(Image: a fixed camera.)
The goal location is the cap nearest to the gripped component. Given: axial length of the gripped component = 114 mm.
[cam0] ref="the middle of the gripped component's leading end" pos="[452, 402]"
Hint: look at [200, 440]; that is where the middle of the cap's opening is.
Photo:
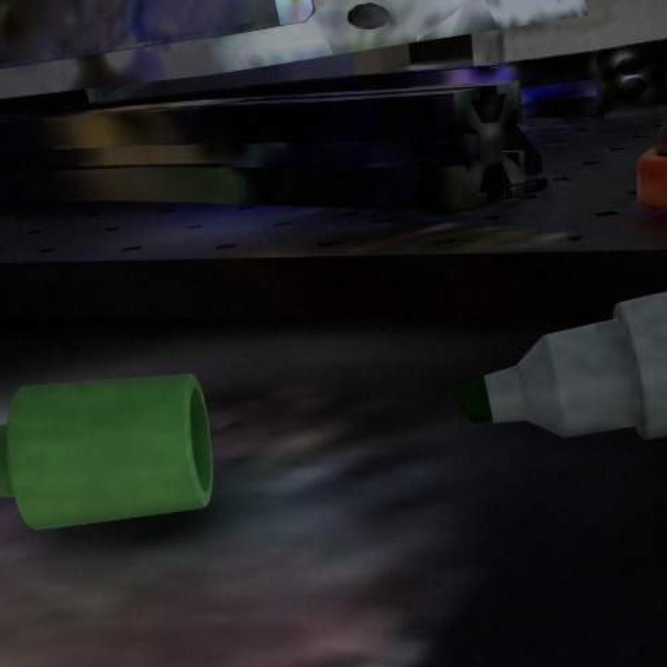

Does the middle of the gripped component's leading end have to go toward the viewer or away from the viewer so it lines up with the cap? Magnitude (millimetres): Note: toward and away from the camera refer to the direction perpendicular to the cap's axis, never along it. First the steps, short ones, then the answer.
Leading end at [452, 402], cap at [200, 440]
Gap along the axis ≈ 32.0 mm
Pushed straight in, it lands at [197, 428]
Its miss has a component of 2.1 px toward the viewer
Scale that way ≈ 1.32 px/mm
Offset = 2.1 / 1.32 = 1.6 mm
So: away, 1.6 mm

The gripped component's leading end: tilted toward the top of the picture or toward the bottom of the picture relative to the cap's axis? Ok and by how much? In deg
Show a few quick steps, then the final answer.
Leading end at [452, 402]
20 mm back along its center line: [615, 369]
If it were straight, that would be at [616, 384]
The difference has a component of 14.9 px toward the top of the picture
At about 8.22 px/mm, that's 14.9 / 8.22 = 1.8 mm
Its tail end leans asin(1.8 / 20) = 5° that way, so its leading end points toward the bottom of the picture
So: down, 5°

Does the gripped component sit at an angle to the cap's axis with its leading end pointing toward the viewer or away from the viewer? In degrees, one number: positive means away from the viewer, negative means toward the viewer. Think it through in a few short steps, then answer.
If it were straight, the gripped component would be seen about 92° from end-on
It's seen about 89° from end-on
Its tail end leans 92 - 89 = 3° toward the viewer, so its leading end points away from the viewer
So: 3
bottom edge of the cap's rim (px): [206, 492]
